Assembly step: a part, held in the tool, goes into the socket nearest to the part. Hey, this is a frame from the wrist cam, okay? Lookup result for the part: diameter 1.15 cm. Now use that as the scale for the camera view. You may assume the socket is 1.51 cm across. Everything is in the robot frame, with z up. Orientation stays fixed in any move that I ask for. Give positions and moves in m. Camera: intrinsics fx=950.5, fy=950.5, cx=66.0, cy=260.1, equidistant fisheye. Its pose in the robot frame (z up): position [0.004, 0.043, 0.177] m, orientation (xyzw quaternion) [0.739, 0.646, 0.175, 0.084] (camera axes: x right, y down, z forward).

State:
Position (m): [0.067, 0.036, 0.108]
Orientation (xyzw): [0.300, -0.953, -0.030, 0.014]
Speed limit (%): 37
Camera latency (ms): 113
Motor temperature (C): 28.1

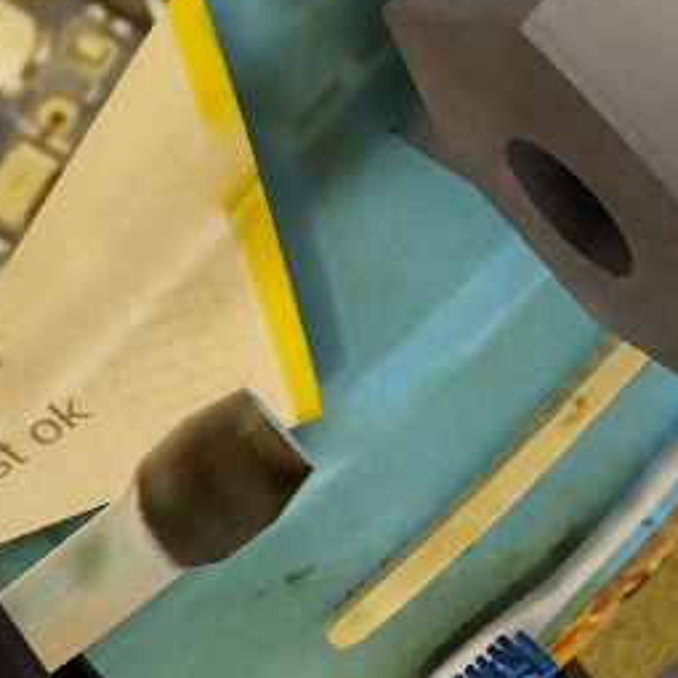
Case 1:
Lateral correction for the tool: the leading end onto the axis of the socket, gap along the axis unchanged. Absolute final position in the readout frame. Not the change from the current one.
[0.069, 0.038, 0.109]
